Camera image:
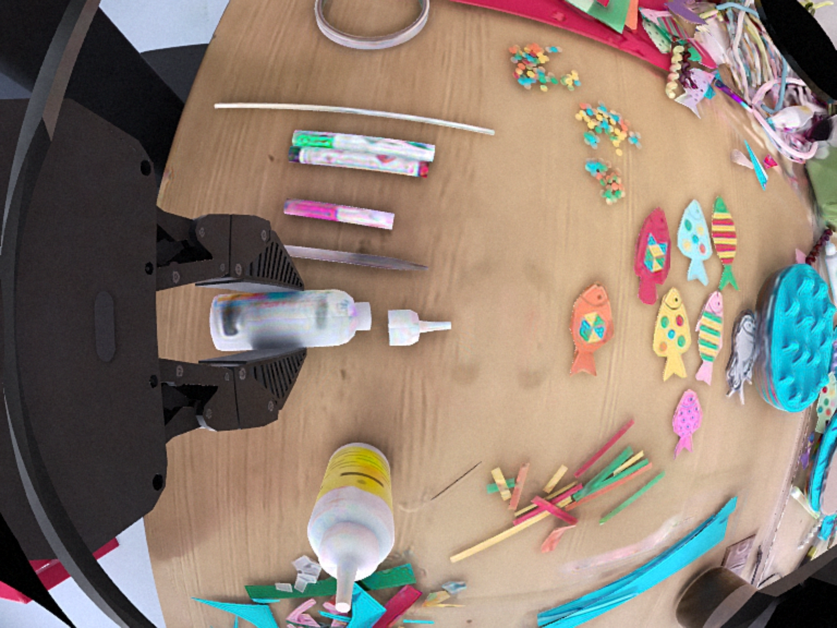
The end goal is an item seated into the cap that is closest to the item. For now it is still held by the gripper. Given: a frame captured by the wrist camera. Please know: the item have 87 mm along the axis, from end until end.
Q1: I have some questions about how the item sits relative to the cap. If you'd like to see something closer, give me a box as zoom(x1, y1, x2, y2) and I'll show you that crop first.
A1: zoom(250, 230, 410, 390)
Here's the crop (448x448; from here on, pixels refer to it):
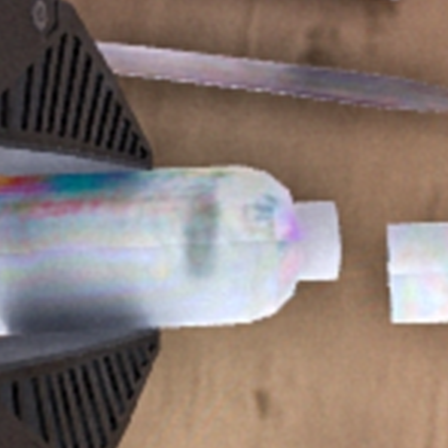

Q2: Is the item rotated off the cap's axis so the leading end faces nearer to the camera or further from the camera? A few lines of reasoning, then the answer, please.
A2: If it were straight, the item would be seen about 92° from end-on
It's seen about 82° from end-on
Its tail end leans 92 - 82 = 10° nearer to the camera, so its leading end points further from the camera
So: further

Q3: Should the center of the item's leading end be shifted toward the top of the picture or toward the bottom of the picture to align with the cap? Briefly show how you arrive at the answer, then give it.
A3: Leading end at (333, 240), cap at (390, 274)
Gap along the axis ≈ 11.0 mm
Pushed straight in, it lands at (388, 238)
Its miss has a component of 36.1 px toward the top of the picture
Scale that way ≈ 4.99 px/mm
Offset = 36.1 / 4.99 = 7.2 mm
So: down

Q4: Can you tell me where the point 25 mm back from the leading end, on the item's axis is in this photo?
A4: (209, 246)

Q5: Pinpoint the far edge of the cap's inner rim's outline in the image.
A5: (389, 273)

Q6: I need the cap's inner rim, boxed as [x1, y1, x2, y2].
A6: [388, 232, 391, 316]

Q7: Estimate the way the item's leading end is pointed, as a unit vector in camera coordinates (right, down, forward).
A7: [0.96, -0.04, 0.27]

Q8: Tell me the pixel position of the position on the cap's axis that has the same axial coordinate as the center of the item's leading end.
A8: (335, 276)
